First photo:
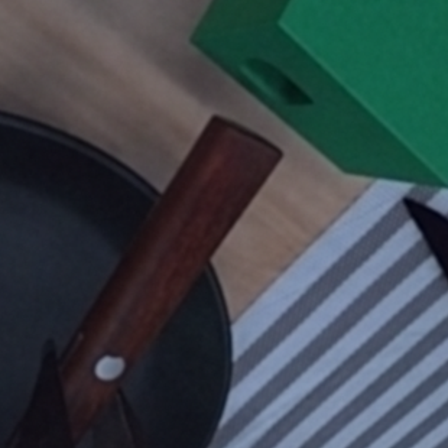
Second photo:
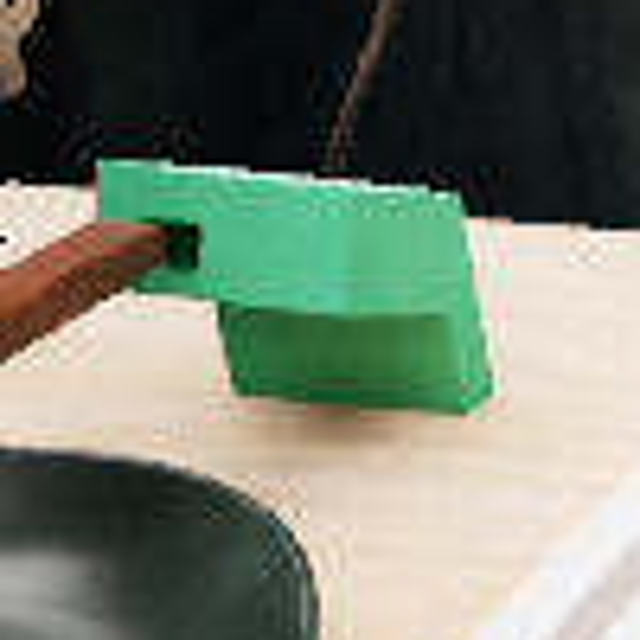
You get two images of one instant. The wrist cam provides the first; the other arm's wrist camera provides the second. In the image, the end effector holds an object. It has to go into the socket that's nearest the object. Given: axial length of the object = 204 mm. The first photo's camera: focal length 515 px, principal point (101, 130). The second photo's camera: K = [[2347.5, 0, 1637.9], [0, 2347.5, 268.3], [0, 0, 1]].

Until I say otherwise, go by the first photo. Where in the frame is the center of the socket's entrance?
(272, 82)
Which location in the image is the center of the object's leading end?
(249, 128)
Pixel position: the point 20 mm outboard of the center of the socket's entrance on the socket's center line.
(230, 160)
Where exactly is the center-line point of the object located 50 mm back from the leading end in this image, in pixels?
(128, 311)
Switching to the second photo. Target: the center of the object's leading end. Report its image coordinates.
(125, 242)
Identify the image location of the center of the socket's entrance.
(163, 244)
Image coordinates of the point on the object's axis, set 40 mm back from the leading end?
(12, 307)
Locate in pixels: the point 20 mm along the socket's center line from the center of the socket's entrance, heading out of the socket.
(99, 243)
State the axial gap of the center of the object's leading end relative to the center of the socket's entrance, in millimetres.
12.0 mm
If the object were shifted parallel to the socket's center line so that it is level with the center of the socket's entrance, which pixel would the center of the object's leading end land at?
(163, 242)
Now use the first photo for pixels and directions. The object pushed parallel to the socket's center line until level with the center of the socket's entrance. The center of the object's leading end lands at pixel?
(274, 82)
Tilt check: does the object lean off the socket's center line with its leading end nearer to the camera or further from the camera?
nearer
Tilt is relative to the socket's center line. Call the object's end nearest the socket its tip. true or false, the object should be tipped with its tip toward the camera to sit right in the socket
false
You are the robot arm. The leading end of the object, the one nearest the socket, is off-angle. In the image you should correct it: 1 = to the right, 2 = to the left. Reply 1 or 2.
2
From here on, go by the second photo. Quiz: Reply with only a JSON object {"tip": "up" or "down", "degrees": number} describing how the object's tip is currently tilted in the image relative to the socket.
{"tip": "up", "degrees": 20.0}
